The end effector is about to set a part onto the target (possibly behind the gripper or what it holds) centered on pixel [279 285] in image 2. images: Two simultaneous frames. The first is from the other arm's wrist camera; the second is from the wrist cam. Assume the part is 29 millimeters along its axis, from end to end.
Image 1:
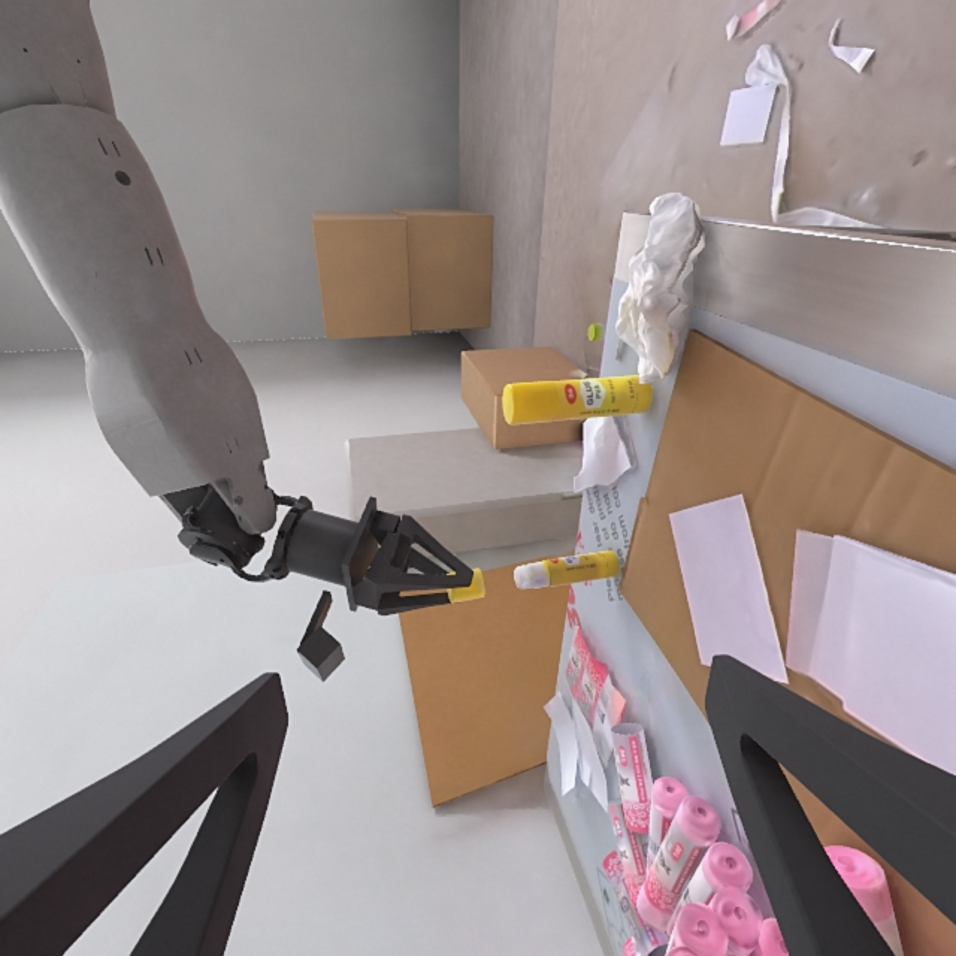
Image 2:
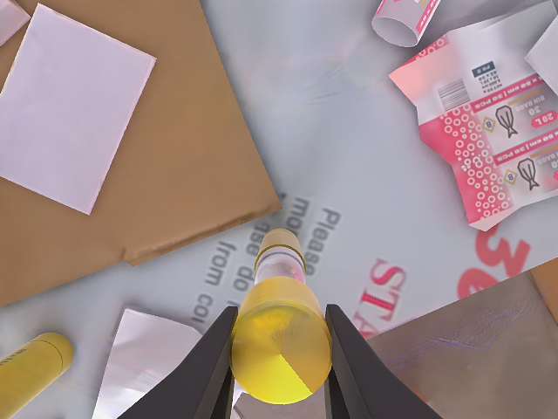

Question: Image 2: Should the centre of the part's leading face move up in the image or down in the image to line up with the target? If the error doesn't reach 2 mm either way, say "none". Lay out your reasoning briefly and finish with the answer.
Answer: Leading end at [280, 316], target at [279, 285]
Gap along the axis ≈ 32.2 mm
Pushed straight on, it lands at [280, 289]
Its miss has a component of 3.7 px down in the image
Scale that way ≈ 2.48 px/mm
Offset = 3.7 / 2.48 = 1.5 mm
Final answer: none
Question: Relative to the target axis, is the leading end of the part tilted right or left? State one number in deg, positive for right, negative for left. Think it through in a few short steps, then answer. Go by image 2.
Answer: Leading end at [280, 316]
20 mm back along its center line: [280, 340]
If it were straight, that would be at [280, 341]
The difference has a component of 0.5 px right
At about 3.78 px/mm, that's 0.5 / 3.78 = 0.1 mm
Its back end leans asin(0.1 / 20) = 0° that way
Final answer: 0
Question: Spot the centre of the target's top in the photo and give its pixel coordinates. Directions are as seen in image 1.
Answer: [515, 578]
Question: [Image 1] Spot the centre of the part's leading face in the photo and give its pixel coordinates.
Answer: [480, 582]
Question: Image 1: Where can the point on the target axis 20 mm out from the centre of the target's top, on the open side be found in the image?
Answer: [494, 581]
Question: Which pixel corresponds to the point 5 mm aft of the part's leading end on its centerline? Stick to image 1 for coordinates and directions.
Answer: [475, 583]
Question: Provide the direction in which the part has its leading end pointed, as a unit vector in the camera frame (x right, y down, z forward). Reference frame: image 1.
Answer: [0.96, -0.13, 0.23]
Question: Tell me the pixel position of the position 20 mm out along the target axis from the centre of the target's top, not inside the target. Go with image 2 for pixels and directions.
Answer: [279, 300]
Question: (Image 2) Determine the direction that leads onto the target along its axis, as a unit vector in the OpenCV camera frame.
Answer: [0.01, -0.06, 1.00]
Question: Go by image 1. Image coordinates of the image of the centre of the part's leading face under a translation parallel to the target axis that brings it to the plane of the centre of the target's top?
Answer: [515, 577]
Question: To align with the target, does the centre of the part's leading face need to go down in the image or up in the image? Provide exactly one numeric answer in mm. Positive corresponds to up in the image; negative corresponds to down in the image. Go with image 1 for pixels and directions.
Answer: -1.2
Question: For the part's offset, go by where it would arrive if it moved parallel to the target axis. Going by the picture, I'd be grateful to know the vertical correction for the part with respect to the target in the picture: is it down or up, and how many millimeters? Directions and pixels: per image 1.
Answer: Down, 1.2 mm
